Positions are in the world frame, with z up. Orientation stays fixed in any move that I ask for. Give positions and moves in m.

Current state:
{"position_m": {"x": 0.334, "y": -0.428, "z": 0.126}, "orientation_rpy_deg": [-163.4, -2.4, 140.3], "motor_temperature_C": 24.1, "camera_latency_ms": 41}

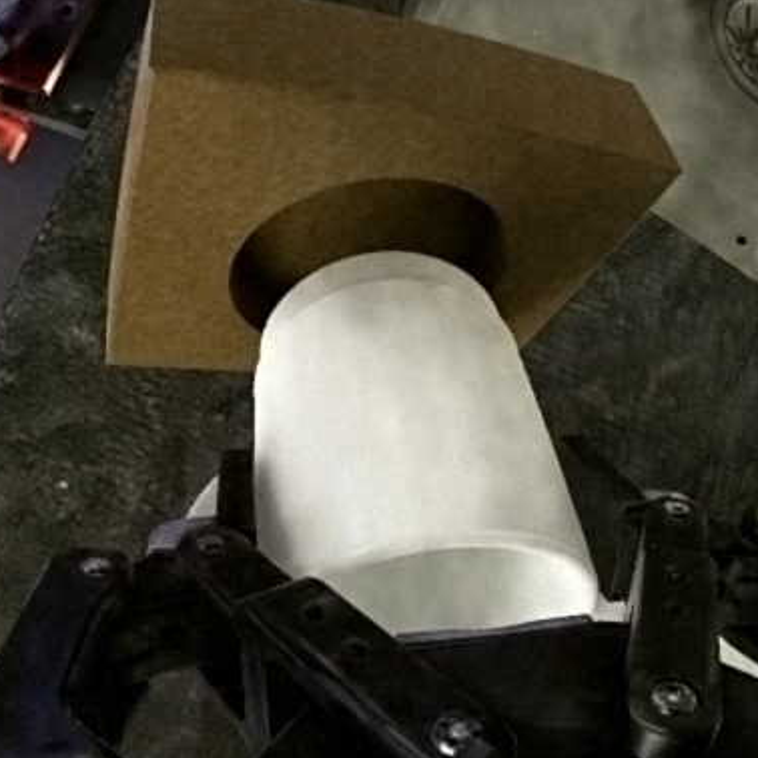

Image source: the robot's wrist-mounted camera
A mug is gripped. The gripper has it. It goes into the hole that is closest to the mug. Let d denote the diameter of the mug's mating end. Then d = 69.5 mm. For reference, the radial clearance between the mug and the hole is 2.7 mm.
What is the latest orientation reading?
[-163.4, -2.4, 140.3]
